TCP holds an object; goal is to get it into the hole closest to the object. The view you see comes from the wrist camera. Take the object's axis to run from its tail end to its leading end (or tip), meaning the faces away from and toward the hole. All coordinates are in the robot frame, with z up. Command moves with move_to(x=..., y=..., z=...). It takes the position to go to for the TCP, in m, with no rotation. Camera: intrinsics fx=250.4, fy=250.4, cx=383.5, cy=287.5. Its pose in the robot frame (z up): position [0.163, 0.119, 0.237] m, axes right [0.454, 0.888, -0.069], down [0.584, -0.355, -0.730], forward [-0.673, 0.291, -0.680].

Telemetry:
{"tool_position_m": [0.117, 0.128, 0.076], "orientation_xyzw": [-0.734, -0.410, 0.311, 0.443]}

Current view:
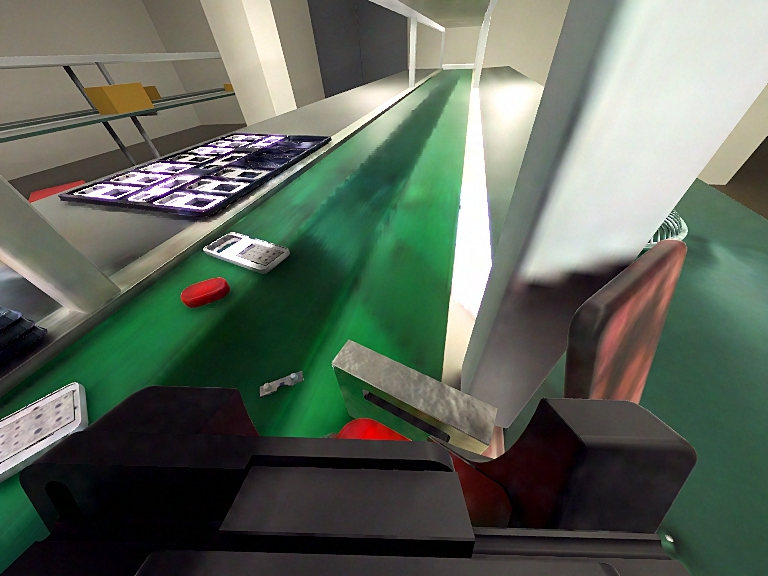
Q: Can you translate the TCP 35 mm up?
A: move_to(x=0.117, y=0.128, z=0.111)
